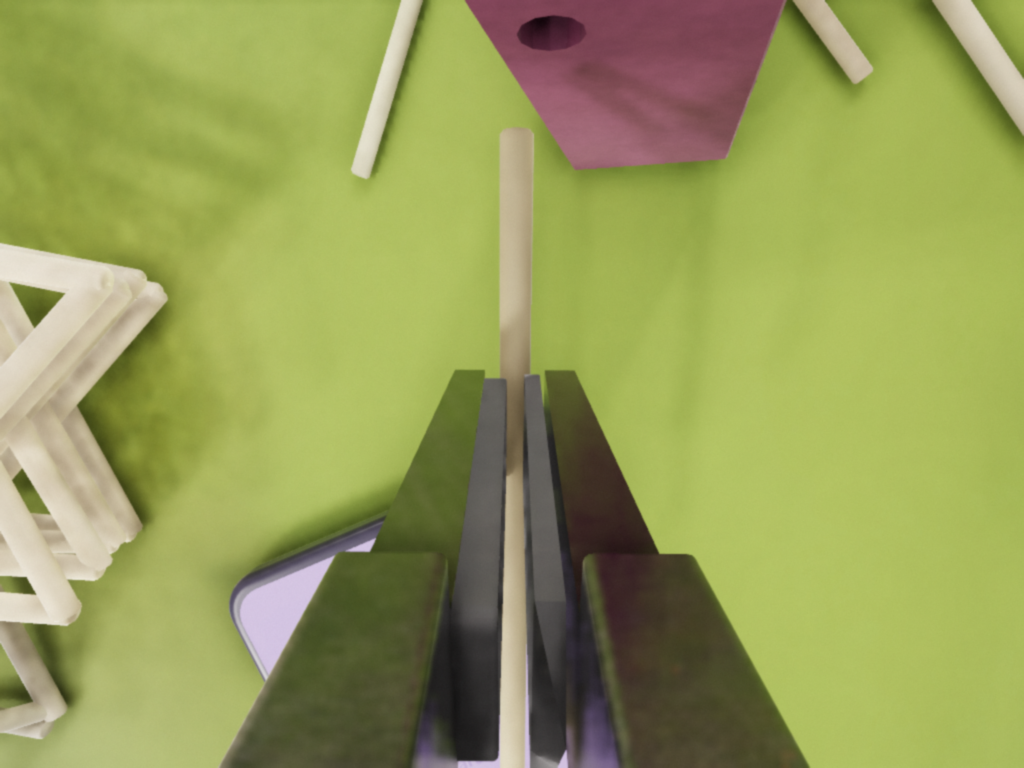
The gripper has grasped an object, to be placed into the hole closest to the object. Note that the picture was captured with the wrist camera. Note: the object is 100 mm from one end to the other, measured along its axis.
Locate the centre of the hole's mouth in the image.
(551, 34)
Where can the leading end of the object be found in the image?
(516, 129)
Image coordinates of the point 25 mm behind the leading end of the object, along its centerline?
(515, 332)
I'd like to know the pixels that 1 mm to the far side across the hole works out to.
4.4
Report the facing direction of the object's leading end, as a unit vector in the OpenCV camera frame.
[0.01, -0.97, -0.25]
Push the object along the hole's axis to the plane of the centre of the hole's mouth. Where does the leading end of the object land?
(516, 43)
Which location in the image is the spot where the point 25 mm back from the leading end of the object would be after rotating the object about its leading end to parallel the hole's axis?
(517, 334)
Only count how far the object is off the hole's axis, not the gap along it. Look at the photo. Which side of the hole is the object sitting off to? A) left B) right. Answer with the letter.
A
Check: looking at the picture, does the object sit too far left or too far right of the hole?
Too far left
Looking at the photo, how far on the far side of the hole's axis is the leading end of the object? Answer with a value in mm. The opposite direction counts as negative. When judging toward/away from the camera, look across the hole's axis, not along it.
+1.9
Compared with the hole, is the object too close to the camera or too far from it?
Too far
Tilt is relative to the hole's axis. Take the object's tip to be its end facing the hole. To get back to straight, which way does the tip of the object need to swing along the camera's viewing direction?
Away from the camera
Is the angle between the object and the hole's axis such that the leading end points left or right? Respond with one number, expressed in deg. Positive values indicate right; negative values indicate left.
+1
